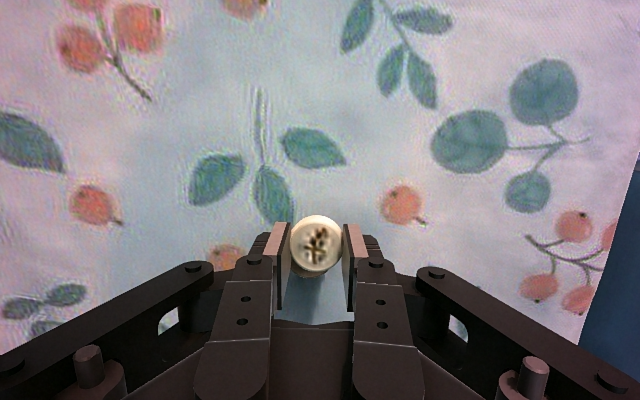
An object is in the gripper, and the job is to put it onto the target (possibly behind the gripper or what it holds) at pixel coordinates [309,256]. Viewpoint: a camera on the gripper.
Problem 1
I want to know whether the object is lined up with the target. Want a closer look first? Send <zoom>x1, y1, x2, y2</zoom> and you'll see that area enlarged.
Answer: <zoom>260, 170, 430, 340</zoom>
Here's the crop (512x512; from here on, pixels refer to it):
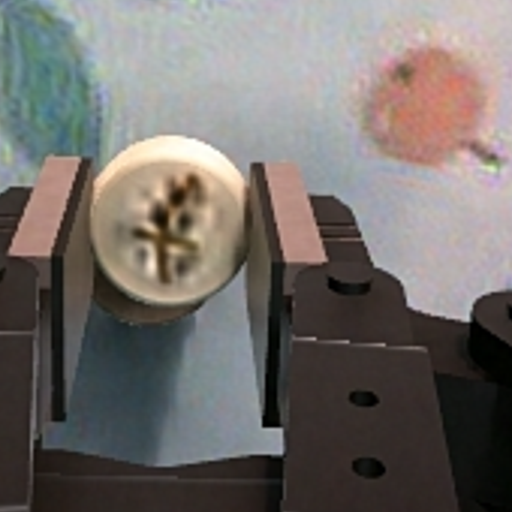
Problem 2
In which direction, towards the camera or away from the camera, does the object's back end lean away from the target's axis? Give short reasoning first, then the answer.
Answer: If it were straight, the object would be seen about 22° from end-on
It's seen about 18° from end-on
Its back end leans 22 - 18 = 4° towards the camera, so its leading end points away from the camera
So: Towards
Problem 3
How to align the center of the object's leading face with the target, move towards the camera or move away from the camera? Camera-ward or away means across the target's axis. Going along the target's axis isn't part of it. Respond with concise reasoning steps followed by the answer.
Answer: Leading end at (171, 210), target at (147, 261)
Gap along the axis ≈ 3.2 mm
Pushed straight on, it lands at (172, 202)
Its miss has a component of 61.9 px towards the camera
Scale that way ≈ 5.86 px/mm
Offset = 61.9 / 5.86 = 10.6 mm
So: Away
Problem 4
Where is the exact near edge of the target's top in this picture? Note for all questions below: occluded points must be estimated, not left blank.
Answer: (156, 191)
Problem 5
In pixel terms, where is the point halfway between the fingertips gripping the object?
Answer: (169, 238)
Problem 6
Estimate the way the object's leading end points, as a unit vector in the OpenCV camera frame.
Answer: [0.02, -0.20, 0.98]
